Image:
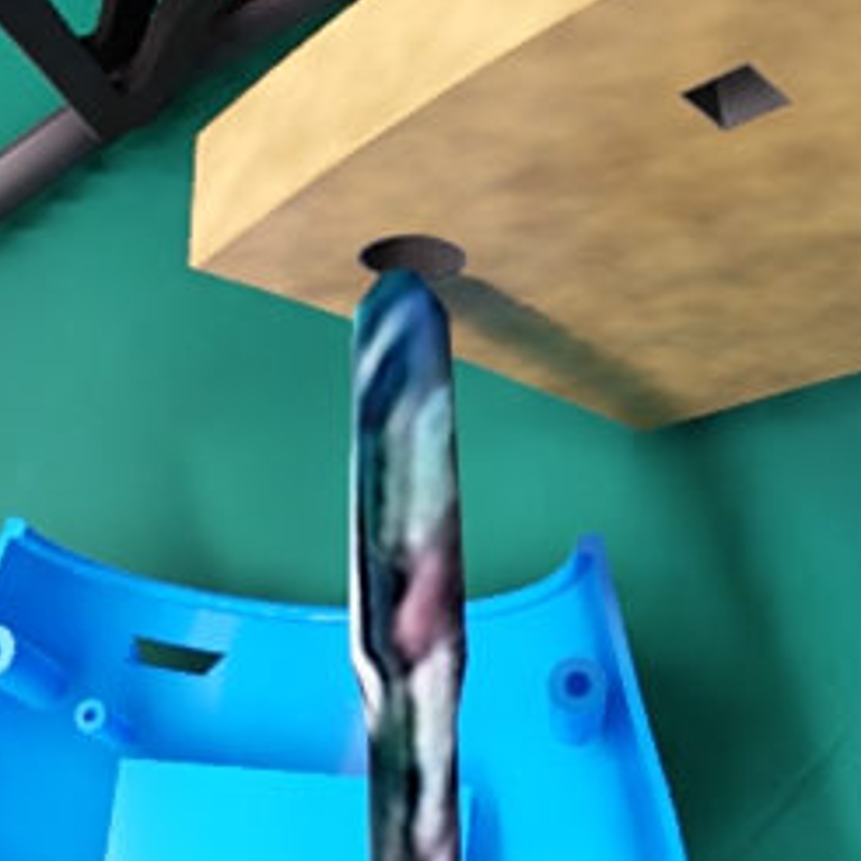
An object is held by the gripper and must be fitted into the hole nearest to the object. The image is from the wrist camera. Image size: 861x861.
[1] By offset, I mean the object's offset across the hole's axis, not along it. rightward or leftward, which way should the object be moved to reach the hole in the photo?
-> rightward

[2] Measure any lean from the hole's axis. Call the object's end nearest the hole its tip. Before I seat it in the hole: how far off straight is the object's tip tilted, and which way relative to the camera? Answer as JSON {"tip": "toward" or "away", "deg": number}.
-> {"tip": "away", "deg": 6}

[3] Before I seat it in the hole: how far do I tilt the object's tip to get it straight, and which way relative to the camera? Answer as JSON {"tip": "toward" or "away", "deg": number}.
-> {"tip": "toward", "deg": 6}

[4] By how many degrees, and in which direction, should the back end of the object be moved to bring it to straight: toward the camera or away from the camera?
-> 6°, away from the camera
